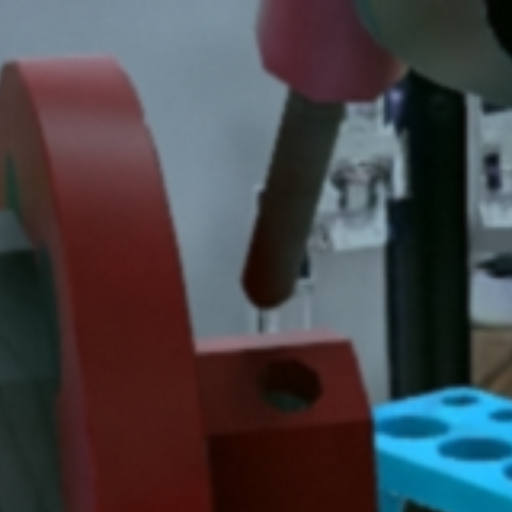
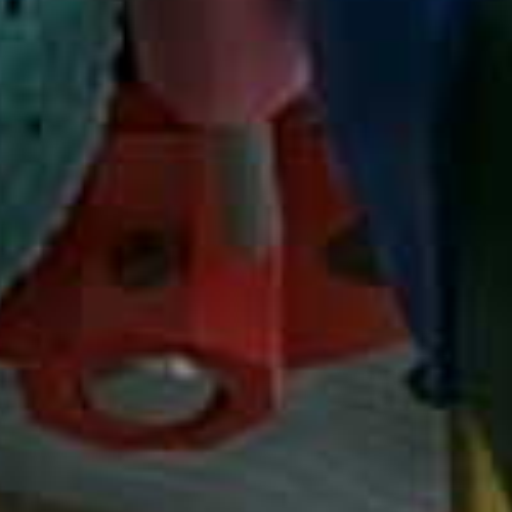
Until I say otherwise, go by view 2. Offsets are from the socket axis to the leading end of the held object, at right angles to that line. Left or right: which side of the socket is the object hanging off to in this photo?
right
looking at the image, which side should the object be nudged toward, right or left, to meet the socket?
left
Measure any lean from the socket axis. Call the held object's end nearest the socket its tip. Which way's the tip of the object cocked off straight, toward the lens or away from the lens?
Away
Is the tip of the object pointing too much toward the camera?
No
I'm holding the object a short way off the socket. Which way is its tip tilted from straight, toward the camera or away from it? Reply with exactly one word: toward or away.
away
